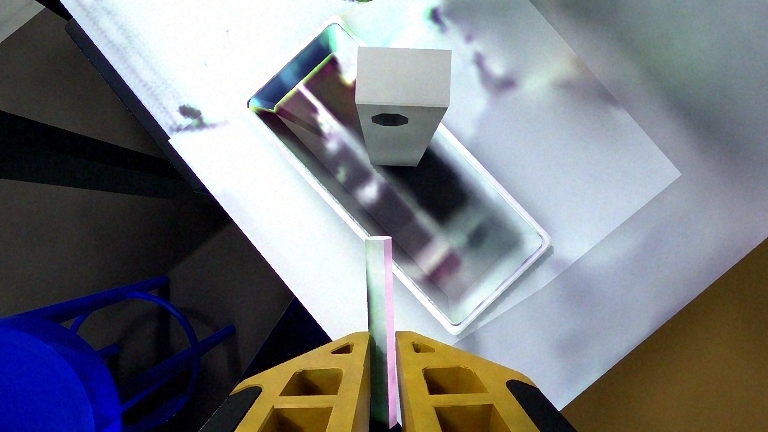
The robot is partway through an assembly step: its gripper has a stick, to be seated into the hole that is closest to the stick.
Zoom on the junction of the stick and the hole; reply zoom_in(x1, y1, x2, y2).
zoom_in(170, 50, 530, 410)
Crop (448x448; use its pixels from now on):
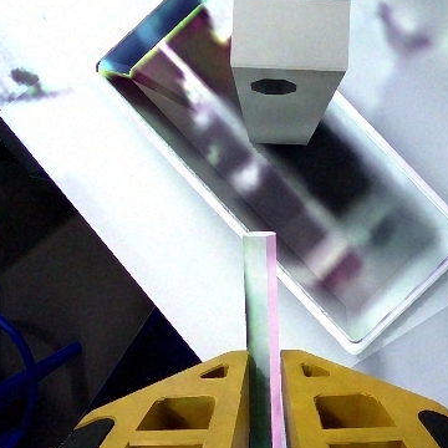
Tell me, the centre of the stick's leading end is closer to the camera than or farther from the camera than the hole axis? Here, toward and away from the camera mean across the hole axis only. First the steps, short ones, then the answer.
Leading end at [259, 233], hole at [273, 87]
Gap along the axis ≈ 32.9 mm
Pushed straight in, it lands at [265, 90]
Its miss has a component of 3.4 px farther from the camera
Scale that way ≈ 1.48 px/mm
Offset = 3.4 / 1.48 = 2.3 mm
Final answer: farther
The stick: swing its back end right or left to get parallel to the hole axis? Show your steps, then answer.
Leading end at [259, 233]
30 mm back along its center line: [263, 361]
If it were straight, that would be at [253, 367]
The difference has a component of 9.7 px right
At about 4.37 px/mm, that's 9.7 / 4.37 = 2.2 mm
Its back end leans asin(2.2 / 30) = 4° that way, so its leading end points left
Final answer: left
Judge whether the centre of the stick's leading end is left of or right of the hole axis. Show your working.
Leading end at [259, 233], hole at [273, 87]
Gap along the axis ≈ 32.9 mm
Pushed straight in, it lands at [265, 90]
Its miss has a component of 8.4 px left
Scale that way ≈ 4.41 px/mm
Offset = 8.4 / 4.41 = 1.9 mm
Final answer: left
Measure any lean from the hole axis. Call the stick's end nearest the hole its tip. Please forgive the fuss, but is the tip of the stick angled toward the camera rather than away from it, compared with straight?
Yes
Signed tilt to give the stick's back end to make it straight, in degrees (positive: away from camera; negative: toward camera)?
-6°
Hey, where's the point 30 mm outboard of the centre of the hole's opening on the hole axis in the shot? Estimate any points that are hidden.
[268, 221]
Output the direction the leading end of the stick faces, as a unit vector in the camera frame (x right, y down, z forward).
[-0.03, -1.00, -0.08]
